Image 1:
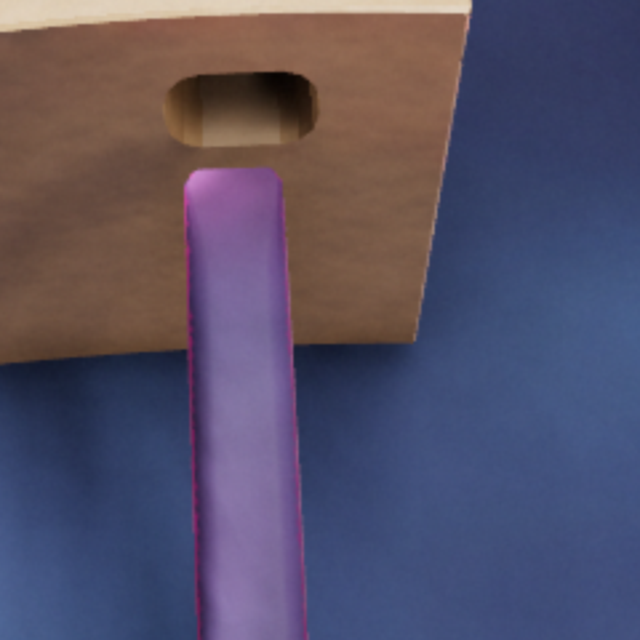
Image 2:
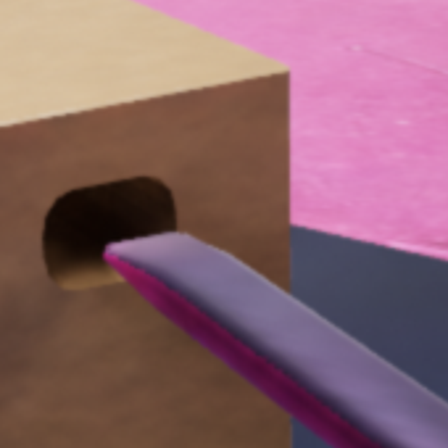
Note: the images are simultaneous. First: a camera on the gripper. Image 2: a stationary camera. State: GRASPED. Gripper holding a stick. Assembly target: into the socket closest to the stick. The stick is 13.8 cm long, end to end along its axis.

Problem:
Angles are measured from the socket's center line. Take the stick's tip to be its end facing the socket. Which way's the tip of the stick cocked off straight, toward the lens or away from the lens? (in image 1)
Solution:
Toward
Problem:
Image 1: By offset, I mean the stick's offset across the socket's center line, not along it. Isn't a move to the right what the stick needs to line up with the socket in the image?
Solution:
Yes
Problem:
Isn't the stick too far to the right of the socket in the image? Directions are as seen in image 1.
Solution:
No
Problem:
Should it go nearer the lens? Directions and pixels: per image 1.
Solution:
No
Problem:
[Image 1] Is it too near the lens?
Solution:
Yes
